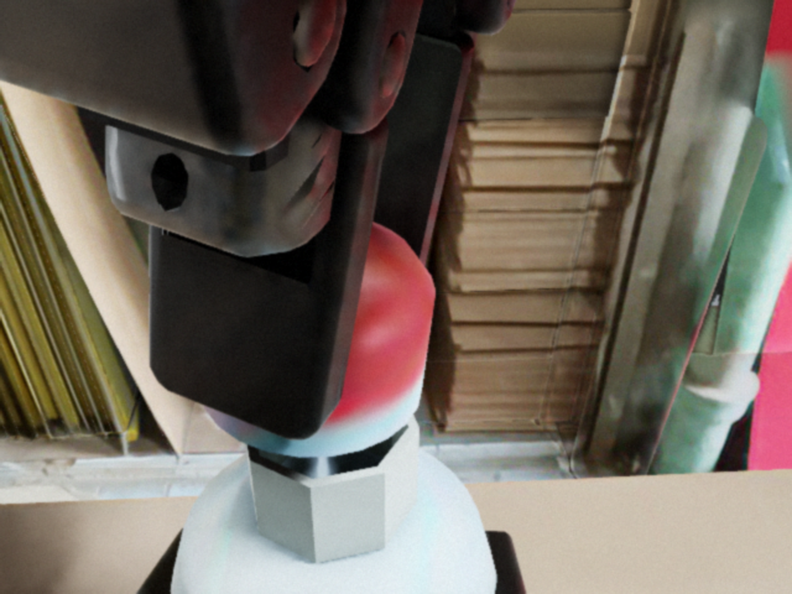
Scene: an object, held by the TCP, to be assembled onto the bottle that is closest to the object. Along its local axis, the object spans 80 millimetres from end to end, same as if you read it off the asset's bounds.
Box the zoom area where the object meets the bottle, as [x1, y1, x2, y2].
[80, 224, 450, 594]
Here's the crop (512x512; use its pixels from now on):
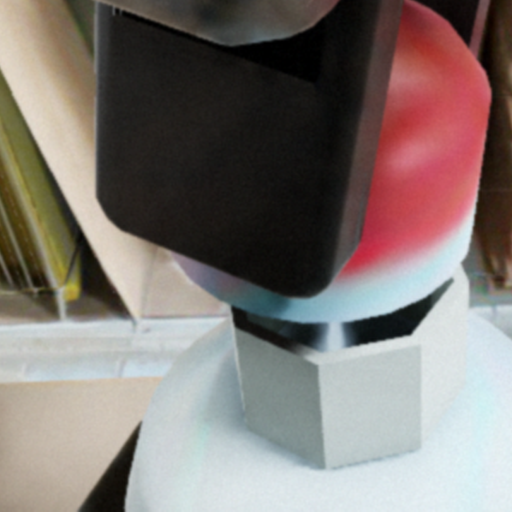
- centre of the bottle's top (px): [343, 269]
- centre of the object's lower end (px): [322, 217]
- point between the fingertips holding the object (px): [303, 144]
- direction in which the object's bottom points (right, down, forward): [-0.11, 0.85, 0.51]

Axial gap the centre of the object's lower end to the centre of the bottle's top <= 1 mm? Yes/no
no
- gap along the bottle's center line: 6.4 mm
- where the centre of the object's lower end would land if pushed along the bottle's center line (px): [325, 264]

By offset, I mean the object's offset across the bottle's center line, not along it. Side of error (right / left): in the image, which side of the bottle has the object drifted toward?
Left

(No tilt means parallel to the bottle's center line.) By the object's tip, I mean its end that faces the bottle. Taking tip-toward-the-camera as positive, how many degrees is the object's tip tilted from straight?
2 degrees

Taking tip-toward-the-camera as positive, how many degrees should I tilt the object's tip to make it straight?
-2 degrees

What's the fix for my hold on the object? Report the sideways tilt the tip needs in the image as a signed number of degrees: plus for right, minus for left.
6°

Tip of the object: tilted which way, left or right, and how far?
6° to the left

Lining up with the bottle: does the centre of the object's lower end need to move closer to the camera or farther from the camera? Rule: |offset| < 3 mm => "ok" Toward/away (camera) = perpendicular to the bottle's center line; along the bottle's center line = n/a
ok

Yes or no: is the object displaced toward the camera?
No
